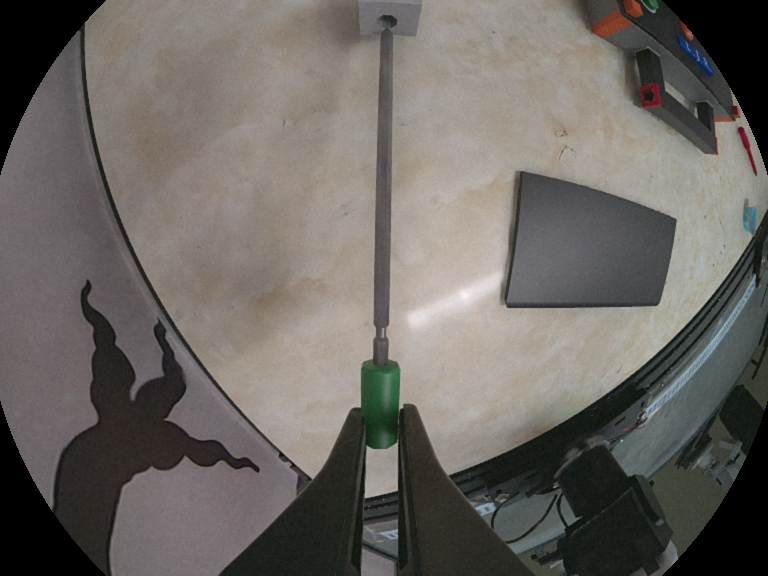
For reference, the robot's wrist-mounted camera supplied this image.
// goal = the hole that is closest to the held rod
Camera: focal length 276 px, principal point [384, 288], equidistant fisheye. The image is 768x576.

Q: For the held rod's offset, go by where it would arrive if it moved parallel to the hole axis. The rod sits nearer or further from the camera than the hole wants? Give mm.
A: Further, 1.8 mm.
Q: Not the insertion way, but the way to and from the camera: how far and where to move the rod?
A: 1.8 mm closer to the camera
